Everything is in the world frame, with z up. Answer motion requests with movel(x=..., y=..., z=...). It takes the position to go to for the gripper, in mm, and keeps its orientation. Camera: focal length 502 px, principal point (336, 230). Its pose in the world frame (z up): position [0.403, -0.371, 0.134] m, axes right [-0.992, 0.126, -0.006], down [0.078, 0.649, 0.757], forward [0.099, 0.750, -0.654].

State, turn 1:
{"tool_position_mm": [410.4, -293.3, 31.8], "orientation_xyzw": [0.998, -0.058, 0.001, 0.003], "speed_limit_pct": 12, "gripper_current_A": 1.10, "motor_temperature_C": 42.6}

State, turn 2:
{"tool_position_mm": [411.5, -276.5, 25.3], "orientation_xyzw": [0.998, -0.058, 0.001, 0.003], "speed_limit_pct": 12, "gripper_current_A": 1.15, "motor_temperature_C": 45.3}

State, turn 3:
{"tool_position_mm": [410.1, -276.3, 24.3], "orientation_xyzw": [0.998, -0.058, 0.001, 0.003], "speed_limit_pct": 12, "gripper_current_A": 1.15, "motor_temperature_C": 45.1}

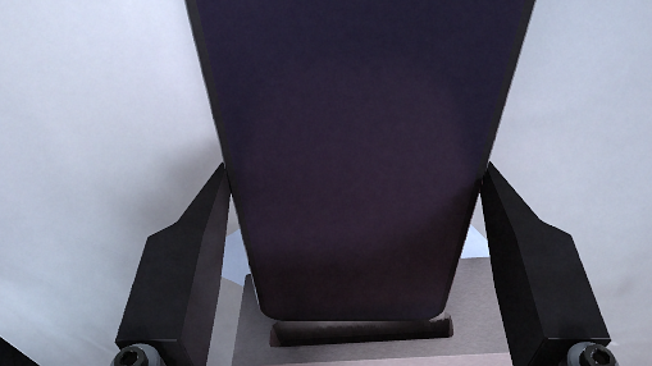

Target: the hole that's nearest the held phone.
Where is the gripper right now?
[410.1, -276.3, 24.3]
